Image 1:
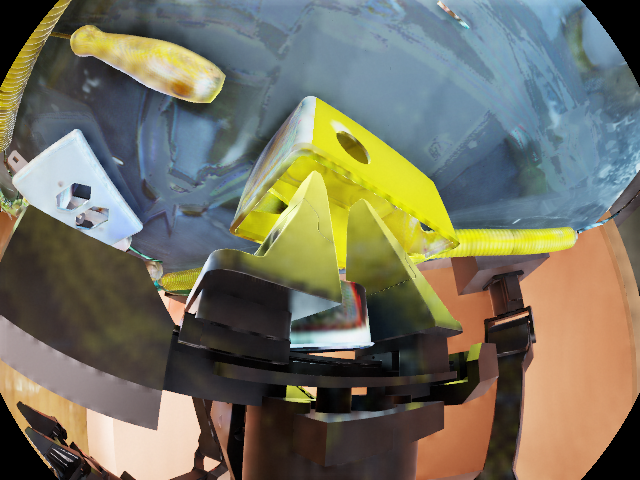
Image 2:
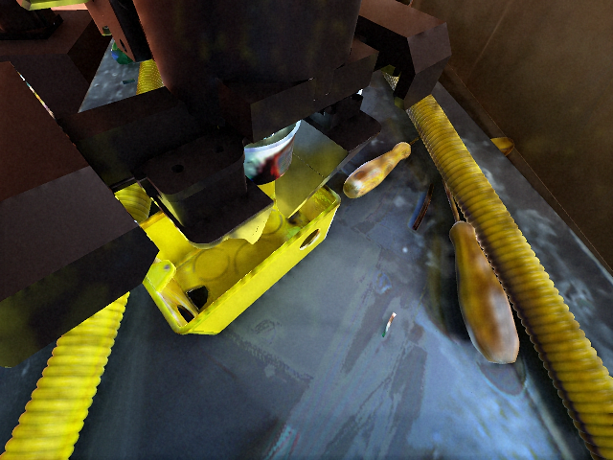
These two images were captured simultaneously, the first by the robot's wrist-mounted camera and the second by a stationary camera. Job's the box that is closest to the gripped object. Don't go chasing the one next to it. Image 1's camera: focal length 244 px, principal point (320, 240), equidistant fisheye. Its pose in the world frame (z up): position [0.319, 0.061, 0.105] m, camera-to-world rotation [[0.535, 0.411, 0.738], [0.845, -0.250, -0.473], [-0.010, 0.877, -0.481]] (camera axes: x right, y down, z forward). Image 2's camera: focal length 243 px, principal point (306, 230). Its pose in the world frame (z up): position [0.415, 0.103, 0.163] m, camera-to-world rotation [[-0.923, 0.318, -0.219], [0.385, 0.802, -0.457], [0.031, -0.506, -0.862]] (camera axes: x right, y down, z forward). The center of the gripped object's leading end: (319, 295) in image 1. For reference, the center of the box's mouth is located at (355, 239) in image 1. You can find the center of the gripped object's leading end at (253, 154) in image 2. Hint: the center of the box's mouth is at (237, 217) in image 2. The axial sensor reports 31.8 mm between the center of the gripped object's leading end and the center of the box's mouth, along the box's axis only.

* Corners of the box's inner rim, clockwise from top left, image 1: (298, 151), (456, 245), (379, 277), (233, 232)
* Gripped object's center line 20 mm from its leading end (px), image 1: (321, 344)
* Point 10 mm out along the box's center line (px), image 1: (356, 257)
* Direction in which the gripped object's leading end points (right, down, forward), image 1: [-0.05, -0.87, 0.49]
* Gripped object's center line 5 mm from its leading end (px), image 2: (251, 146)
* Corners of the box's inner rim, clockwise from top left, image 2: (120, 239), (272, 146), (339, 198), (181, 328)
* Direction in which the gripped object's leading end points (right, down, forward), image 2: [-0.04, 0.46, 0.89]
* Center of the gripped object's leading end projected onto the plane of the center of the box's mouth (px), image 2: (261, 195)
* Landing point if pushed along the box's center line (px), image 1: (319, 229)

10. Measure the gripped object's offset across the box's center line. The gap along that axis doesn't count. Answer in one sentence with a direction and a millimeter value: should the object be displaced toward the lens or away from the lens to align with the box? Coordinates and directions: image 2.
It should be displaced 11 mm toward the lens.

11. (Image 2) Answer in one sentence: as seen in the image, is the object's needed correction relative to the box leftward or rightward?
Its needed correction is leftward.

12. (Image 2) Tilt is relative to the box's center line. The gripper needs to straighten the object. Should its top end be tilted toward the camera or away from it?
away

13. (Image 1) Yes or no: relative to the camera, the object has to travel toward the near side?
No

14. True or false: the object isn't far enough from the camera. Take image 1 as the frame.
True
